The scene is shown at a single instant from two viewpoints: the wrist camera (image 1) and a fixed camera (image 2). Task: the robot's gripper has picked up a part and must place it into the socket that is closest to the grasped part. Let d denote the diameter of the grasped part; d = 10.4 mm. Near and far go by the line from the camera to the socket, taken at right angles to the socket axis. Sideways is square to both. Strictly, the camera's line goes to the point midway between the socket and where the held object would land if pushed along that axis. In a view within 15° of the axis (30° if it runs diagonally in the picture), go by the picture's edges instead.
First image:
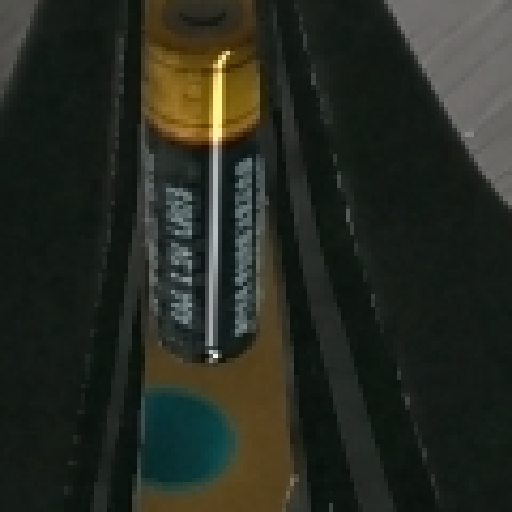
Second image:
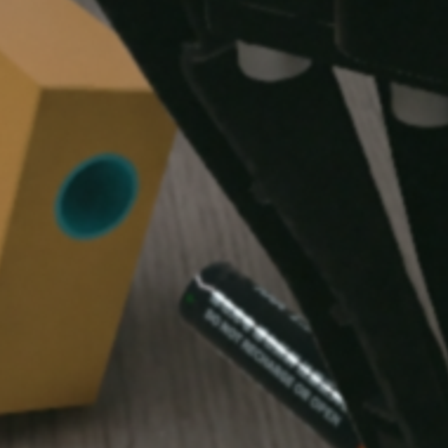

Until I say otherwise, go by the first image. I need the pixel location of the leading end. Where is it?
(206,329)

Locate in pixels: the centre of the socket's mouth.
(170,438)

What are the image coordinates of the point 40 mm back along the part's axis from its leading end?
(203,44)

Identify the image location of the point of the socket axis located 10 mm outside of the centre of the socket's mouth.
(185,402)

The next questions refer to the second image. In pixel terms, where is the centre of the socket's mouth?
(97,197)

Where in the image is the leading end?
(203,289)

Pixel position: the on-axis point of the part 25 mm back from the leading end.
(336,398)

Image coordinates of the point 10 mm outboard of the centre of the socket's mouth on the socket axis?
(131,229)

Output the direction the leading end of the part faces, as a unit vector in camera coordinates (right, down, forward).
[-0.62, -0.58, 0.52]

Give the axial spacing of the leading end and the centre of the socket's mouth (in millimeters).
27.5 mm

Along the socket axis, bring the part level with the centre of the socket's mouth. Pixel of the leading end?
(102,195)

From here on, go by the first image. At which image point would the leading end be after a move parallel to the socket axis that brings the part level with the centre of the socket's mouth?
(163,439)

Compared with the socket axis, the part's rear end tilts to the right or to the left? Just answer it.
Left

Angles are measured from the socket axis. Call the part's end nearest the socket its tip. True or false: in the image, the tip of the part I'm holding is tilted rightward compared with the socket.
True

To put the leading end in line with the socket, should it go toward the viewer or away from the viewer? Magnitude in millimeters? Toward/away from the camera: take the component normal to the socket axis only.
Away, 0.4 mm

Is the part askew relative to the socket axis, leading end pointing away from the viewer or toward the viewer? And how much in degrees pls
Toward, 4°

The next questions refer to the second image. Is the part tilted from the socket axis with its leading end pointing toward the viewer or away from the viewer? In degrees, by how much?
Toward, 12°

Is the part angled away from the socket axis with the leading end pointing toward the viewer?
Yes
